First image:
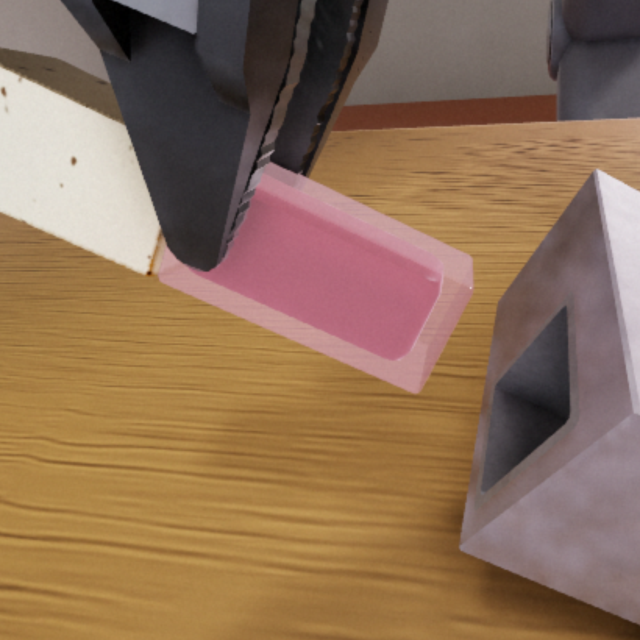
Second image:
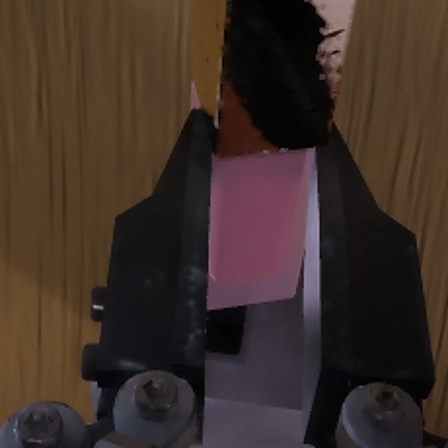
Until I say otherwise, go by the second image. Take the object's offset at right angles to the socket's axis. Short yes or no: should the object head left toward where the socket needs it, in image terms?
Yes
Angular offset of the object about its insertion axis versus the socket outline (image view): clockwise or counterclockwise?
counterclockwise
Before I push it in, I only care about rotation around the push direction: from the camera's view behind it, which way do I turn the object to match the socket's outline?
Clockwise
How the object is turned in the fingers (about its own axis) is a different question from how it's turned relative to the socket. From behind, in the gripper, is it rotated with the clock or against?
against
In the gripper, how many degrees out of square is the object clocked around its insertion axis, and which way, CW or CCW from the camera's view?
13° CCW
